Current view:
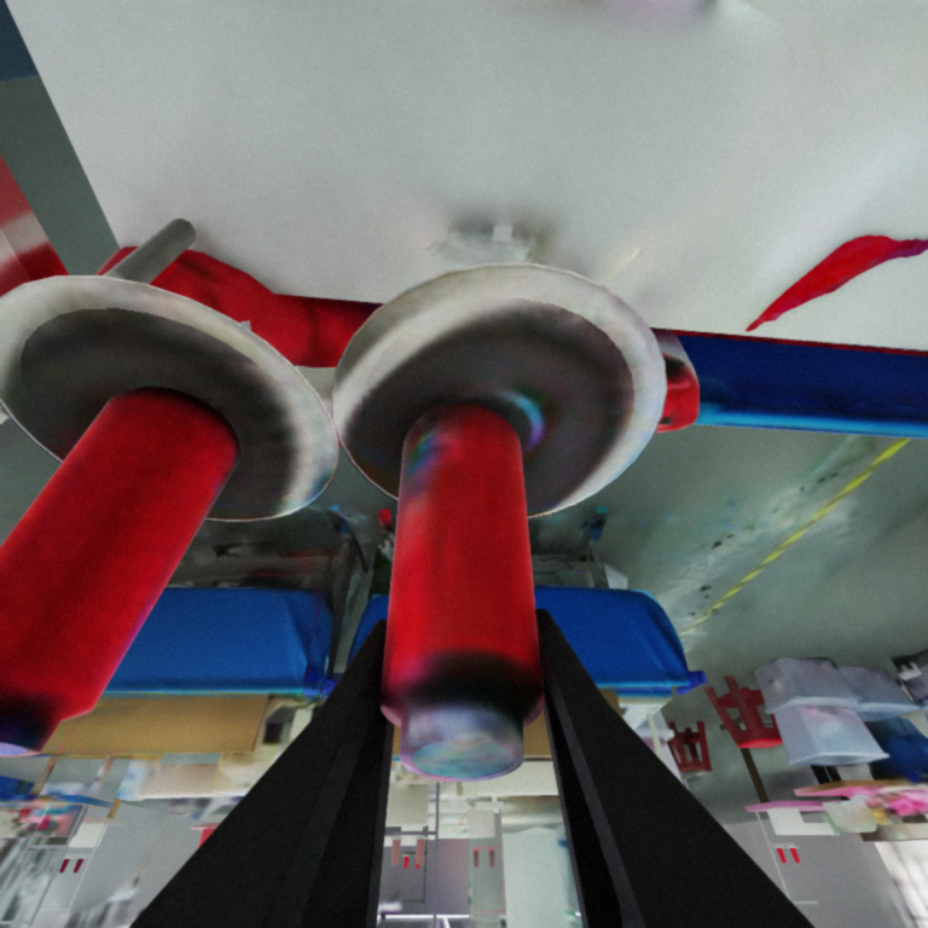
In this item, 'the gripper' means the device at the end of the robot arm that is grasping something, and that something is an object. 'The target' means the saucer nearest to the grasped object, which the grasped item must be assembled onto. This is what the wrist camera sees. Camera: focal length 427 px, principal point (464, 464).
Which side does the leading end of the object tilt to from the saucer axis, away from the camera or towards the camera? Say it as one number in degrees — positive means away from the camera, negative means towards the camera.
9.8

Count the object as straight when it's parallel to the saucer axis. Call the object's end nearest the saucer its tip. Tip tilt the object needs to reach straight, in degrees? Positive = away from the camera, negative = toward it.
-9.8°

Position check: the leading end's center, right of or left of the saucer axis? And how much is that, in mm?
14.5 mm left

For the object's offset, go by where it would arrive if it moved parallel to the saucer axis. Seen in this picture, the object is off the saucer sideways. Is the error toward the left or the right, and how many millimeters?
Toward the left, 14.5 mm

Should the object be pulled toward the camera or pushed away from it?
pulled

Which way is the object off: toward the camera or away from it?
Away from the camera, 5.1 mm.

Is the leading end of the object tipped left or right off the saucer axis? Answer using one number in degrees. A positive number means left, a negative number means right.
0.2

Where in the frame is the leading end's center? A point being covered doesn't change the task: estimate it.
(462, 449)

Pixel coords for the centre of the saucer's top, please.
(496, 426)

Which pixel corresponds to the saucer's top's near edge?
(494, 261)

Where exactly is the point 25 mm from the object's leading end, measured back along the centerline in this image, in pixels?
(462, 489)

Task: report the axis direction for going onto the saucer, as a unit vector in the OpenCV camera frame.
[-0.01, -0.73, 0.69]

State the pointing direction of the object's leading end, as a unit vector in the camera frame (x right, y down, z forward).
[0.00, -0.60, 0.80]

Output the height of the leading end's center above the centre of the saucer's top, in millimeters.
6.9

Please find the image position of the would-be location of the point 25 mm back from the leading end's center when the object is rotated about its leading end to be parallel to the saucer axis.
(462, 497)

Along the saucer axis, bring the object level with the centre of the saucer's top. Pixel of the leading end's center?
(462, 437)
